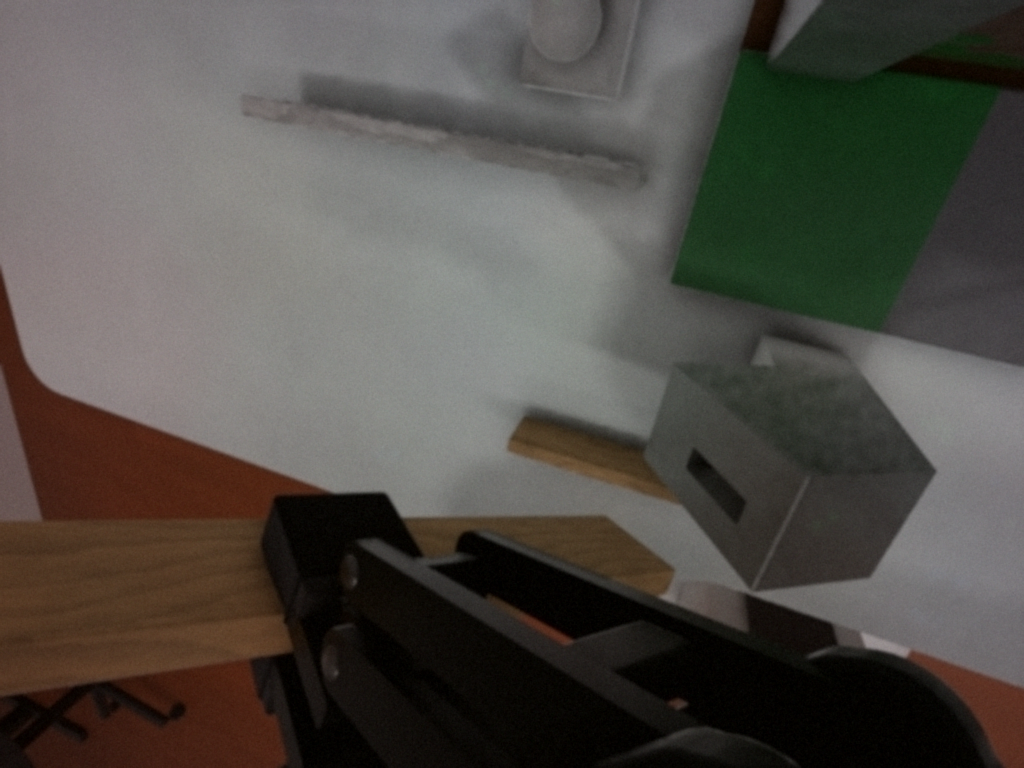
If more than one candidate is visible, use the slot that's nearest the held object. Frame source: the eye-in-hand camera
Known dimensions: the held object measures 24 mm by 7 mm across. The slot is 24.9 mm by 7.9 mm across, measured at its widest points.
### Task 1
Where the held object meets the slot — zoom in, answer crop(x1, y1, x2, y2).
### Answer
crop(530, 378, 920, 768)
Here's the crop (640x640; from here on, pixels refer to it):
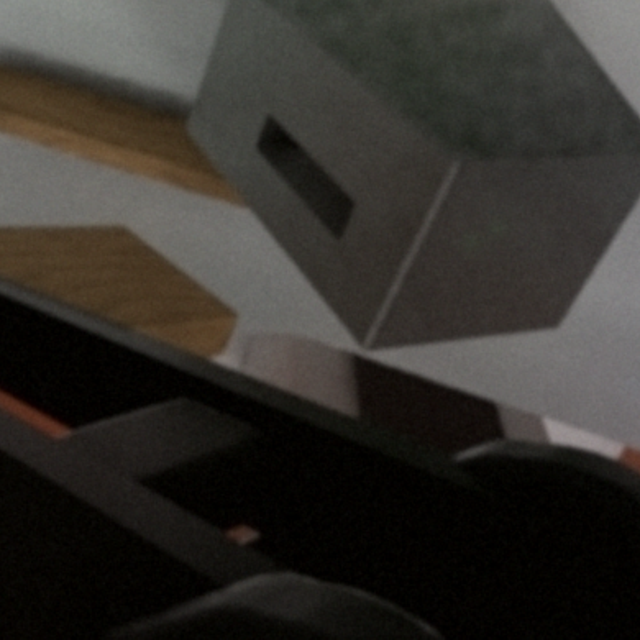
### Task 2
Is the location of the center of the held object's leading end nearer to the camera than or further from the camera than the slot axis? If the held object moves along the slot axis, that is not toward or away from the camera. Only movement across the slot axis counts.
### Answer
Nearer
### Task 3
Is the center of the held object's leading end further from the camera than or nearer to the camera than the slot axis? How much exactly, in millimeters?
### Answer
5.4 mm nearer
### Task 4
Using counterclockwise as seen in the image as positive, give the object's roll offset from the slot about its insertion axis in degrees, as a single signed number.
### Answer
10
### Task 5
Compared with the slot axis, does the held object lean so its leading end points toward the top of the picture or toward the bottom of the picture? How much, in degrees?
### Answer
2 deg down
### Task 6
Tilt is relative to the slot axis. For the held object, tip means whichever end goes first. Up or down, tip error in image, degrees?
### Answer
Down 2°
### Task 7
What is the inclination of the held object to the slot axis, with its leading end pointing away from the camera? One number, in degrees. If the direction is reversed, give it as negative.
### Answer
20
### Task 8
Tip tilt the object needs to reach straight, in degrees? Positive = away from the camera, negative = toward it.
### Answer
-20°
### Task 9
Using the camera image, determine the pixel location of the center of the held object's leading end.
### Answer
(170, 286)
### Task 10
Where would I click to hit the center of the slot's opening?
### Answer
(301, 173)
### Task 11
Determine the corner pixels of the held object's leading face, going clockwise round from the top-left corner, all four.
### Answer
(124, 223), (242, 314), (224, 358), (109, 262)
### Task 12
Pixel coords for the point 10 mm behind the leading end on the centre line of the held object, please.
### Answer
(123, 289)
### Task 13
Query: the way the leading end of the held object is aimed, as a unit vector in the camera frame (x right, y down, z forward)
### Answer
[0.79, 0.14, 0.59]
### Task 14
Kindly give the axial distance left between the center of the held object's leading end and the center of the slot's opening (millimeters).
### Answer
30.1
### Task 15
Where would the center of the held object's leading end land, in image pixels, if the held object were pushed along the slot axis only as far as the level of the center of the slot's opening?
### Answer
(339, 271)
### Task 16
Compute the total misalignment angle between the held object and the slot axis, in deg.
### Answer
20
